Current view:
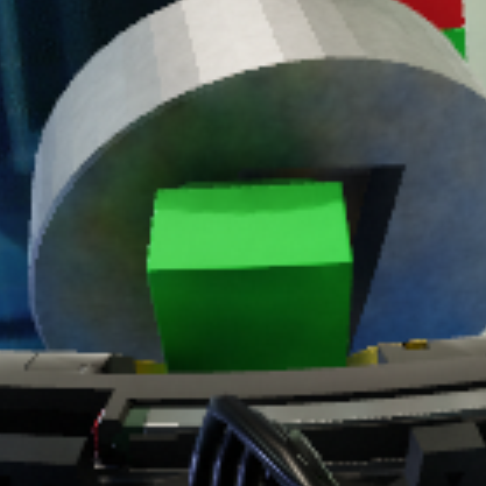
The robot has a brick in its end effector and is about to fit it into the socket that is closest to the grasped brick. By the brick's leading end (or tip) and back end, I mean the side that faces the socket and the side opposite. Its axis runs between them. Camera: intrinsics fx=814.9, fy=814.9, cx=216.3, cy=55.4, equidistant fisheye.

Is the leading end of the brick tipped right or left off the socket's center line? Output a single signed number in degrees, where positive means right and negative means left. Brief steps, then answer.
Leading end at (256, 289)
10 mm back along its center line: (256, 327)
If it were straight, that would be at (265, 325)
The difference has a component of 8.9 px left
At about 5.22 px/mm, that's 8.9 / 5.22 = 1.7 mm
Its back end leans asin(1.7 / 10) = 10° that way, so its leading end points right
Final answer: 10

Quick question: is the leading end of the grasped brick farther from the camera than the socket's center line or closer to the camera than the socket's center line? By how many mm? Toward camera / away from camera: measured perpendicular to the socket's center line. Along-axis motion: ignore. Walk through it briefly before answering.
Leading end at (256, 289), socket at (298, 289)
Gap along the axis ≈ 3.0 mm
Pushed straight in, it lands at (253, 278)
Its miss has a component of 22.2 px closer to the camera
Scale that way ≈ 3.23 px/mm
Offset = 22.2 / 3.23 = 6.9 mm
Final answer: closer, 6.9 mm

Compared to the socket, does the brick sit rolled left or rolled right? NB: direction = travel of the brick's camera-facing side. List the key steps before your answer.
Across its leading end, its midline runs from (190, 291) to (322, 285)
Matched to the socket, that would run from (190, 283) to (321, 293)
So it's rolled about 10° left
Final answer: left

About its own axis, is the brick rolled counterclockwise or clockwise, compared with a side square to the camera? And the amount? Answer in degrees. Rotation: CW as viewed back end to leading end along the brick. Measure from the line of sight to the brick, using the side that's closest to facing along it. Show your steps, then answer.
Across its leading end, its midline runs from (190, 291) to (322, 285)
Square to the camera, that would run from (190, 289) to (322, 287)
So it's rolled about 2° counterclockwise
Final answer: counterclockwise, 2°

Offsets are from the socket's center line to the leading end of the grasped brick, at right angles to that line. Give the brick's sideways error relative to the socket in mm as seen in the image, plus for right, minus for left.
-8.2 mm

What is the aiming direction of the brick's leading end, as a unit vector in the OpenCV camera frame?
[0.02, -0.53, 0.85]
